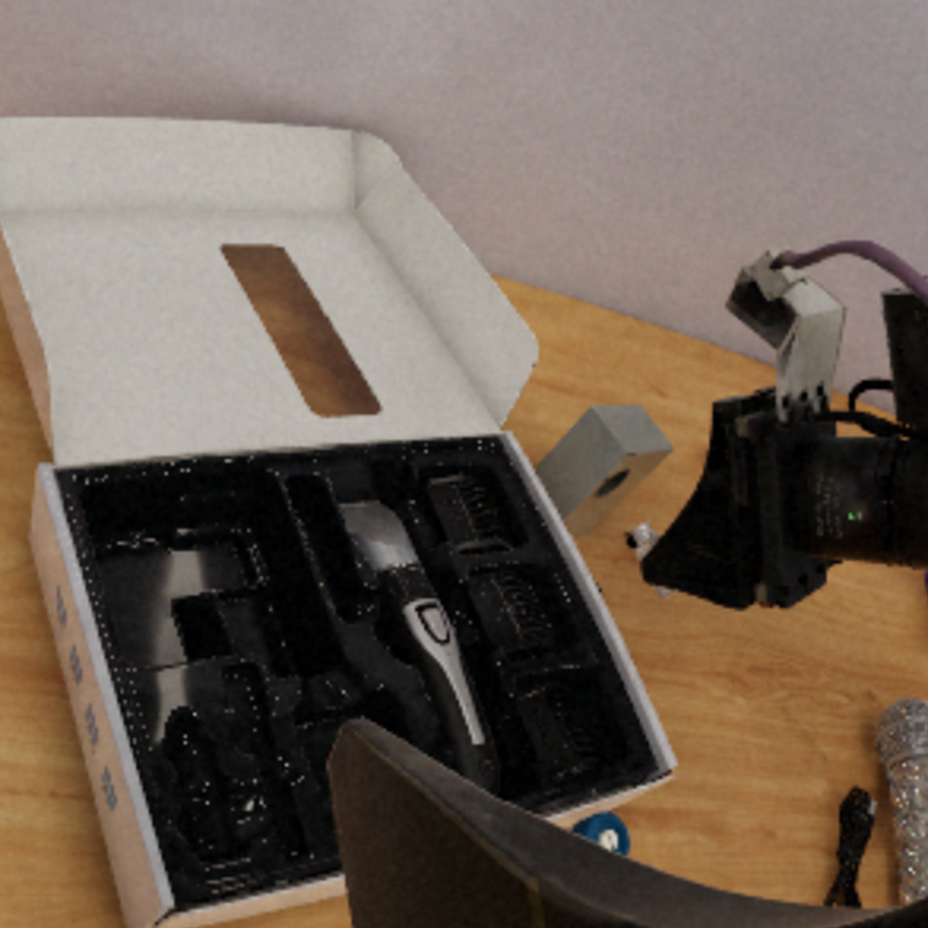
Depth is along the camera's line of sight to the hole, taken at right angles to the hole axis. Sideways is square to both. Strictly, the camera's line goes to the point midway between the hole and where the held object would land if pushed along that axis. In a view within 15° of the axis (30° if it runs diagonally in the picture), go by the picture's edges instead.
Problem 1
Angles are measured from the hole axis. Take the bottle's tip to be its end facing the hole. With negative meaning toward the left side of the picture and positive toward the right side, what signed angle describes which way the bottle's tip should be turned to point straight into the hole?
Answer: -5°
